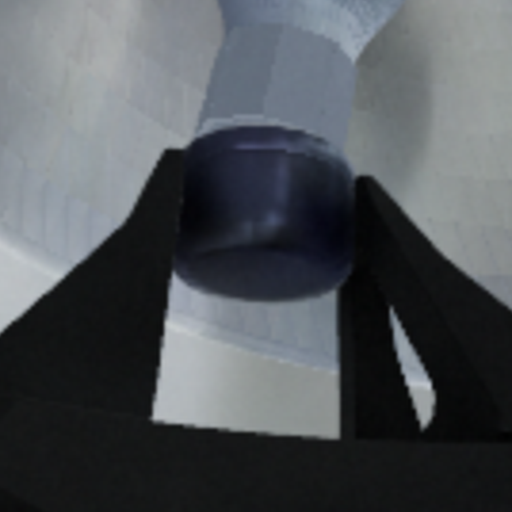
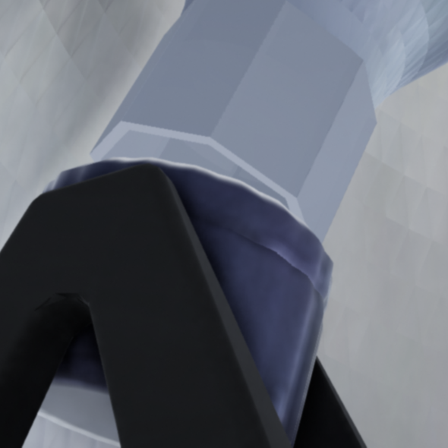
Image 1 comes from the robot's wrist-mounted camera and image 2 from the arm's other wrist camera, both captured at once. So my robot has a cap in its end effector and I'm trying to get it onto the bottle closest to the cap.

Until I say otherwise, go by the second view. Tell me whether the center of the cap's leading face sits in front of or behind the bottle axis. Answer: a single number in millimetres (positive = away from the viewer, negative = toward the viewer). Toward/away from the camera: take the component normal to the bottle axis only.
+0.2
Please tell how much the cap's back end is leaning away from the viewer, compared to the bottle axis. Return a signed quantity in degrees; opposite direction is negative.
+1
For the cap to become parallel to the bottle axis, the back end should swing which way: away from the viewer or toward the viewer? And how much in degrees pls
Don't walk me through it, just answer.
toward, 1°
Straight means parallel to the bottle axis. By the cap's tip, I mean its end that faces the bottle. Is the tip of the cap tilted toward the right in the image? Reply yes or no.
no
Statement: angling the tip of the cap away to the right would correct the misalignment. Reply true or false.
true
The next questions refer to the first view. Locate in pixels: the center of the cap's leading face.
[264, 164]
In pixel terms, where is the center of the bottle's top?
[267, 149]
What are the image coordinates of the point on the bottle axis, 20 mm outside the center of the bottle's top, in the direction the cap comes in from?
[245, 243]
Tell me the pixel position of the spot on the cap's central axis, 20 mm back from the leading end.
[259, 257]
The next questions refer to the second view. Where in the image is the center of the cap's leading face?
[190, 226]
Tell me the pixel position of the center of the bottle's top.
[201, 204]
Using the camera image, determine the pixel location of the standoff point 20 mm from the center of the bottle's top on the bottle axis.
[122, 349]
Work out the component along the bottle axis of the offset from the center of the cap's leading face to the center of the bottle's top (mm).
3.2 mm
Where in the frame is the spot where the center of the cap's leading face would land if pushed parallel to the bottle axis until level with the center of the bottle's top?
[201, 205]
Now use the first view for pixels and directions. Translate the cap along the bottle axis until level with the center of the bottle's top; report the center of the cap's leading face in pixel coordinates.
[268, 150]
